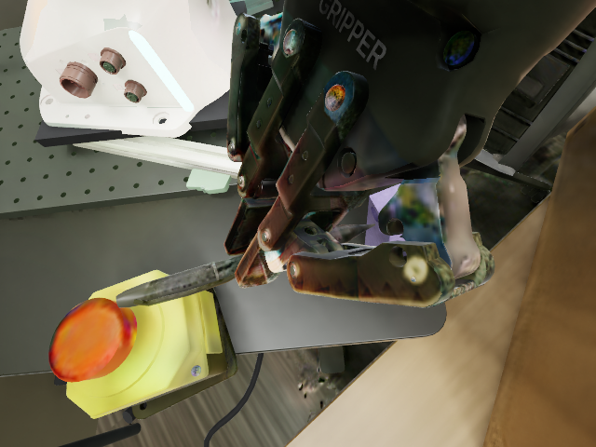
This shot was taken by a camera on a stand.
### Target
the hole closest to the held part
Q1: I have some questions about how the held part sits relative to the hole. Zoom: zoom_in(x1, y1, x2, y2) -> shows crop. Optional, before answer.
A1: zoom_in(320, 180, 420, 280)
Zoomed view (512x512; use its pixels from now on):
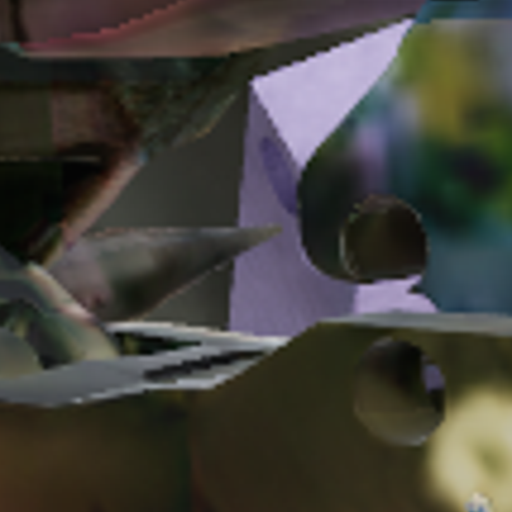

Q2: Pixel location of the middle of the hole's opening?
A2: [279, 176]

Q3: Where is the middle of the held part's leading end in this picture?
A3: [278, 228]

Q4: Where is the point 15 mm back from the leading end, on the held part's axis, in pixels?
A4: [173, 259]

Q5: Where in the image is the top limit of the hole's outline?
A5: [262, 136]

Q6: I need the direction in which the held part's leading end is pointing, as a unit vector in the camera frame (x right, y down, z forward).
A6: [0.90, -0.24, 0.36]

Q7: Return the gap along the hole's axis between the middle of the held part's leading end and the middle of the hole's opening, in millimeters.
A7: 2.8

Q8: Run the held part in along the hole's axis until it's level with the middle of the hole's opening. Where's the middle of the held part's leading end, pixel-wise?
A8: [300, 220]

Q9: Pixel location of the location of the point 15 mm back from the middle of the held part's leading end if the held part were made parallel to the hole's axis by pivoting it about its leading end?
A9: [162, 274]

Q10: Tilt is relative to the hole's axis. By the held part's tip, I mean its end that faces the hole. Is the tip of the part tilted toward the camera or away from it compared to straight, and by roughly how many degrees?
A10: Away from the camera, 20°

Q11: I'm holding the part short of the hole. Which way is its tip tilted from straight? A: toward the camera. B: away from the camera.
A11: B

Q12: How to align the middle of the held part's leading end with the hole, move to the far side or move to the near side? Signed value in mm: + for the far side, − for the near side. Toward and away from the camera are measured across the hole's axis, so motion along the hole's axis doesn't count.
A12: 1.1

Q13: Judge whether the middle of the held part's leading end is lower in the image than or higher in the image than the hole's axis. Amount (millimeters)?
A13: 5.8 mm lower

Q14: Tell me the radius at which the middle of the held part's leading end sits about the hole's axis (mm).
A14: 5.9

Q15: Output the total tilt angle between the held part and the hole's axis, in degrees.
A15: 20
